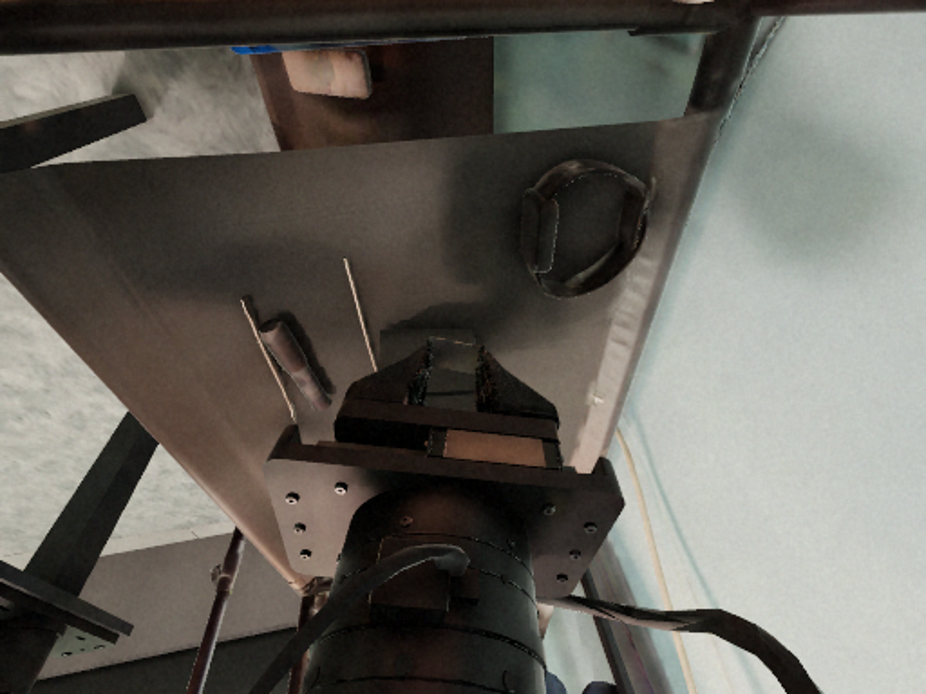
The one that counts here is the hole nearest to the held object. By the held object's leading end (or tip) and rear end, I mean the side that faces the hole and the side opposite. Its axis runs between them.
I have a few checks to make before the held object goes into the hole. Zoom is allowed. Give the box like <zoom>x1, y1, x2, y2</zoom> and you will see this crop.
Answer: <zoom>350, 310, 540, 500</zoom>
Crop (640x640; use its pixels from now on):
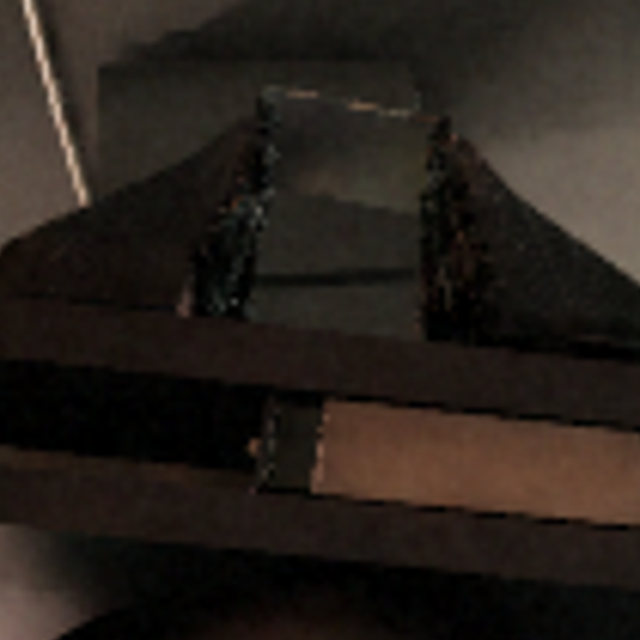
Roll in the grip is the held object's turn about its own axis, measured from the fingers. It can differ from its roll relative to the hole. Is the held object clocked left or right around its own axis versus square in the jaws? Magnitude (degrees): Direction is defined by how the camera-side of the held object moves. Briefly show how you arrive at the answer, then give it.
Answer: Across its leading end, its midline runs from (256, 182) to (433, 216)
Square in the fingers, that would run from (254, 189) to (434, 209)
So it's rolled about 7° left
So: left, 7°
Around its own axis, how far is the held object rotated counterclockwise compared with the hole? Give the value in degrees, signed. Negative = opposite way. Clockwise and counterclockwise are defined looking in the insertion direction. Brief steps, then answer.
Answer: Across its leading end, its midline runs from (256, 182) to (433, 216)
Matched to the hole, that would run from (254, 202) to (432, 196)
So it's rolled about 19° clockwise
So: -19
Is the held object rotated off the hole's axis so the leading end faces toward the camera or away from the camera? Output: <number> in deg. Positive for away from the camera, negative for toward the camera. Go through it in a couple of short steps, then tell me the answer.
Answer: If it were straight, the held object would be seen about 48° from end-on
It's seen about 48° from end-on
Its rear end leans 48 - 48 = 0°
So: 0
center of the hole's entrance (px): (336, 278)
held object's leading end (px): (344, 199)
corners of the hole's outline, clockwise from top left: (242, 275), (425, 267), (428, 281), (244, 290)
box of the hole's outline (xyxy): [242, 267, 428, 290]
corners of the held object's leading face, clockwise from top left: (257, 179), (434, 213), (433, 219), (255, 185)
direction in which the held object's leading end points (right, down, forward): [-0.11, 0.78, 0.62]
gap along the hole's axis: 18.8 mm
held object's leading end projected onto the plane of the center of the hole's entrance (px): (334, 280)
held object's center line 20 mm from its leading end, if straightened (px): (356, 103)
